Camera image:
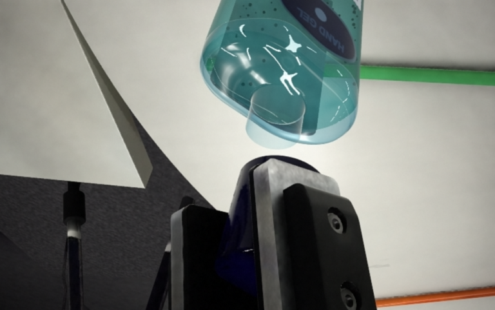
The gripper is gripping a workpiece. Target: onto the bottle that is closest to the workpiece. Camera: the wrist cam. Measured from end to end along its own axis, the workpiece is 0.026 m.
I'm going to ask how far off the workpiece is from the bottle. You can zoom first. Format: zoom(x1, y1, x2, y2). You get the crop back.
zoom(190, 30, 390, 230)
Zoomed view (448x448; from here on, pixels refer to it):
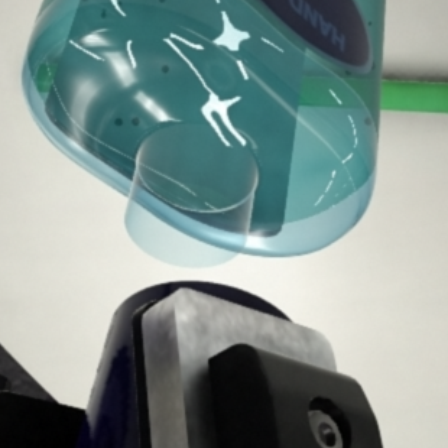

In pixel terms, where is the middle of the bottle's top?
[199, 167]

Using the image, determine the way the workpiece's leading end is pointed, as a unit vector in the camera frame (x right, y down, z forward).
[0.19, -0.75, 0.63]

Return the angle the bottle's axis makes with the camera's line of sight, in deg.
45

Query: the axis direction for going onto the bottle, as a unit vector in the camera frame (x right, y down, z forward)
[0.18, -0.76, 0.62]

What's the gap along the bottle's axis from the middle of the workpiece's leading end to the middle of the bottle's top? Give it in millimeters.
24.9 mm

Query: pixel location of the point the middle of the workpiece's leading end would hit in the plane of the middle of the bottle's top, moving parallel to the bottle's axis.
[234, 186]

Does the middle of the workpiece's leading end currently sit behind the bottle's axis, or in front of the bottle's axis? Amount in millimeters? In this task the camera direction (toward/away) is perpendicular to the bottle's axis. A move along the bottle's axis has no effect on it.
2.2 mm behind

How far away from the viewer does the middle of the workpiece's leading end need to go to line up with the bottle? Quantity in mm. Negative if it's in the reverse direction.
-2.2

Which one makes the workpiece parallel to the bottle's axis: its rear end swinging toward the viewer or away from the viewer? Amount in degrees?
1° away

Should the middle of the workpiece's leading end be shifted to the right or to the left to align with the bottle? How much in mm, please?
4.8 mm left

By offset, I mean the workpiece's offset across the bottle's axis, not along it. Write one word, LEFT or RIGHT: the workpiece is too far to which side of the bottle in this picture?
RIGHT
